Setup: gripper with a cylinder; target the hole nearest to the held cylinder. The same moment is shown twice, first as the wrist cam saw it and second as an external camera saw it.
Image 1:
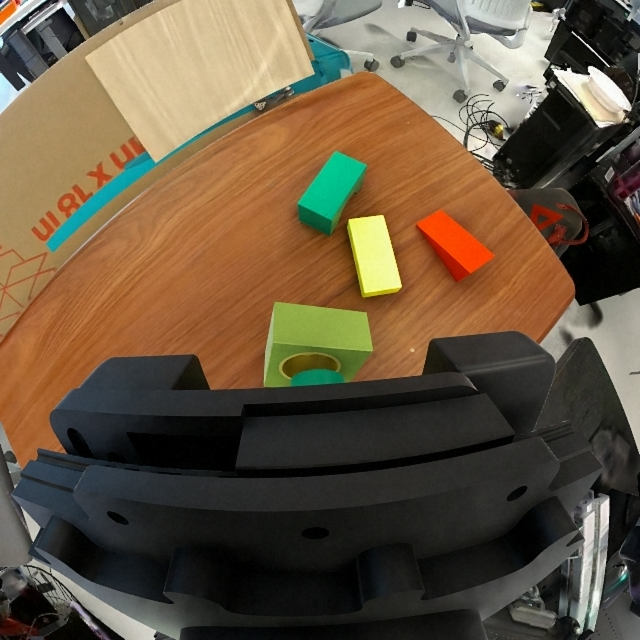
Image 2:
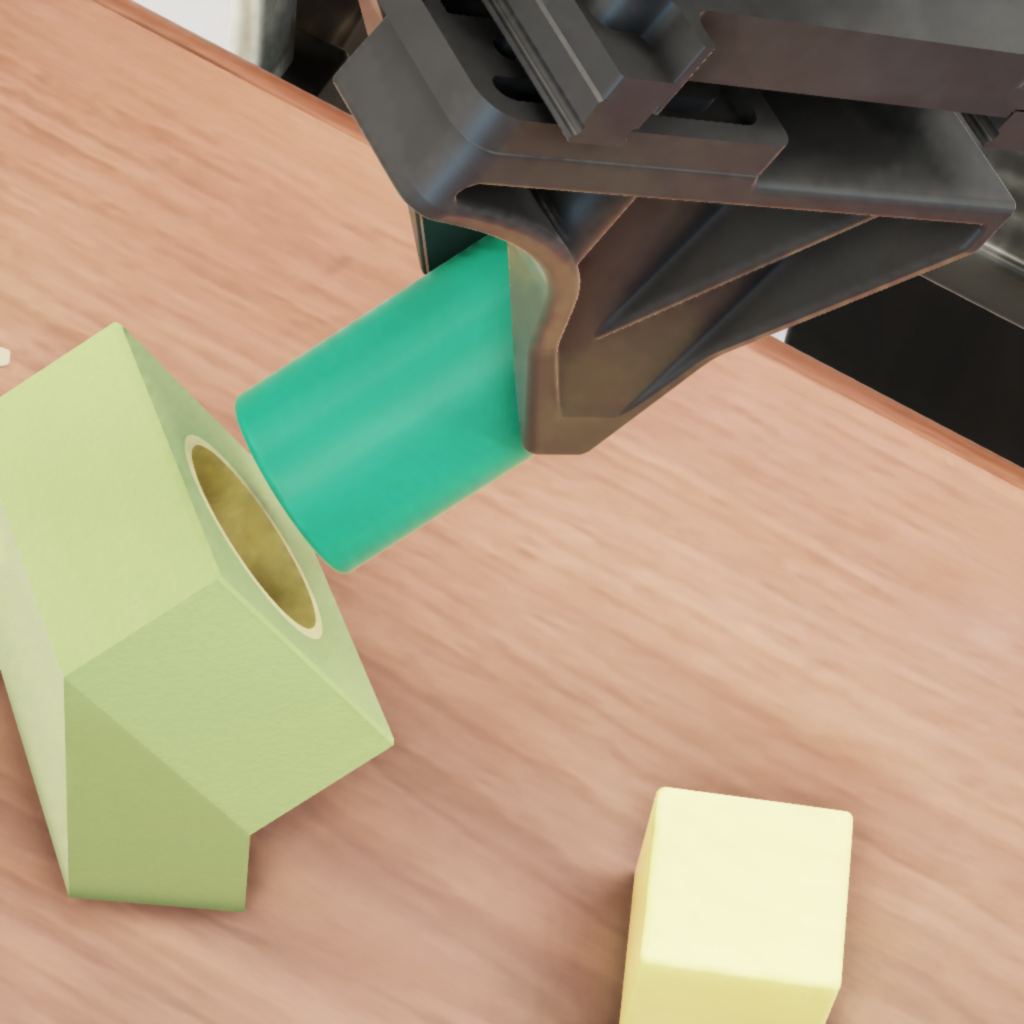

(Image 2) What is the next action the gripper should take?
Shift the cylinder 3.2 mm down in the image and 2.0 mm towards the camera. Then push it straight in.
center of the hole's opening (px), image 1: [309, 368]
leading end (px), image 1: [317, 380]
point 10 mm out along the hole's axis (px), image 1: [310, 384]
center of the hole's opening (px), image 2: [254, 536]
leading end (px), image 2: [289, 487]
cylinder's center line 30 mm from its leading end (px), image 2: [467, 376]
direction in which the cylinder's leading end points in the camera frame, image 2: [-0.85, 0.52, 0.12]
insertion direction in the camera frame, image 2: [-0.84, 0.53, 0.14]
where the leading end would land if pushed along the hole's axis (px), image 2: [244, 515]
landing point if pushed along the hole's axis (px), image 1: [316, 368]
